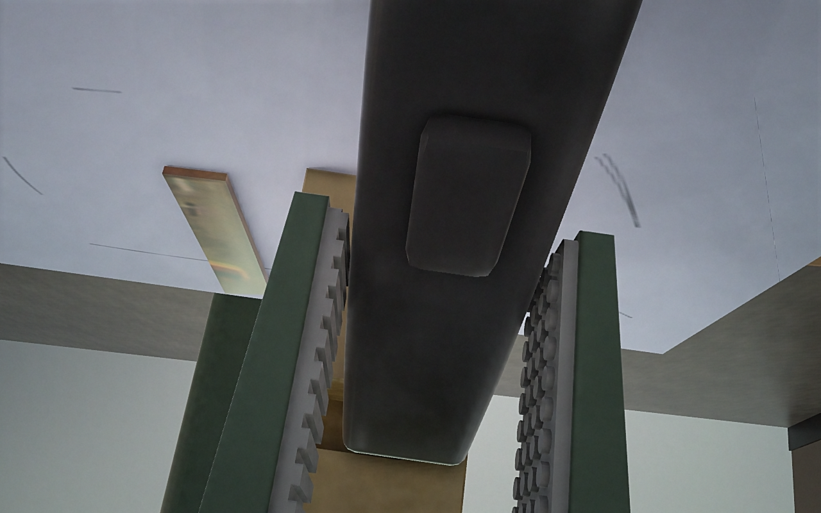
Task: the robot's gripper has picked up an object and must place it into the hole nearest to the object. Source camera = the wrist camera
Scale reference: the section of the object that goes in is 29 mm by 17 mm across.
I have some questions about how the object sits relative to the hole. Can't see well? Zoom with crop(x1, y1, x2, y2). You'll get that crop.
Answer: crop(230, 103, 640, 513)
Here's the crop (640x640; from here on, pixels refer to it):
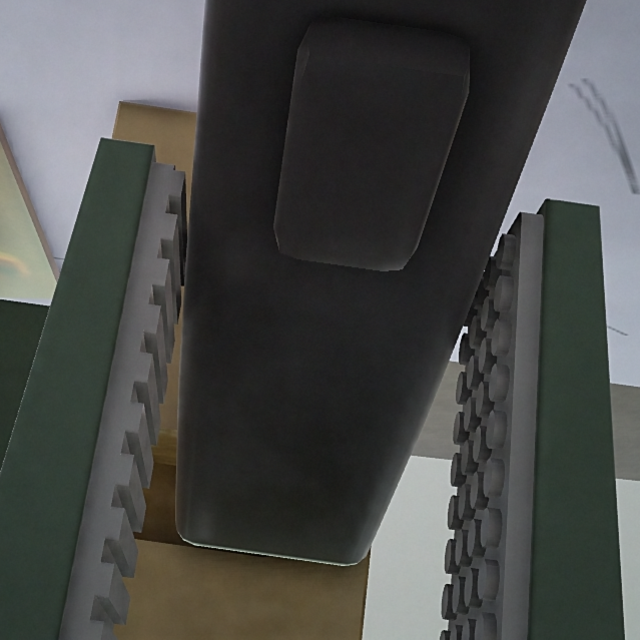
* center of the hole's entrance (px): (197, 489)
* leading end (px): (275, 504)
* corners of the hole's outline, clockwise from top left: (114, 420), (297, 447), (283, 560), (93, 533)
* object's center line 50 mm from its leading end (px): (308, 351)
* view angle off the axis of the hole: 9.0°
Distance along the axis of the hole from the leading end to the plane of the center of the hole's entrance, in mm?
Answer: Unclear when looking along the axis: about 0 to 15 mm. A side view would help.
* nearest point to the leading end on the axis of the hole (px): (198, 483)
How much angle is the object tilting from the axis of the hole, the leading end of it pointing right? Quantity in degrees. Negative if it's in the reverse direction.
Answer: -0.6
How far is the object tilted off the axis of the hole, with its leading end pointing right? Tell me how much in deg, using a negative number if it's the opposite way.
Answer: -0.6
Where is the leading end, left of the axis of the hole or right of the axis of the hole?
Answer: right
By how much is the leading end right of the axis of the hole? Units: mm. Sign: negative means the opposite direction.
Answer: 12
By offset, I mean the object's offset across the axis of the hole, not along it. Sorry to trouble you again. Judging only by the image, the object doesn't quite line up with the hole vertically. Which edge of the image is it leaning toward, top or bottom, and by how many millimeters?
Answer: Bottom, 3 mm
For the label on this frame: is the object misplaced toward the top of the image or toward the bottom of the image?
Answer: Bottom
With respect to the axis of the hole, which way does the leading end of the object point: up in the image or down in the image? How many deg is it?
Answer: down, 12.0°
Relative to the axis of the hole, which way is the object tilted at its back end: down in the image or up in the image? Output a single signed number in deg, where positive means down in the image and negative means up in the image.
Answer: -12.0
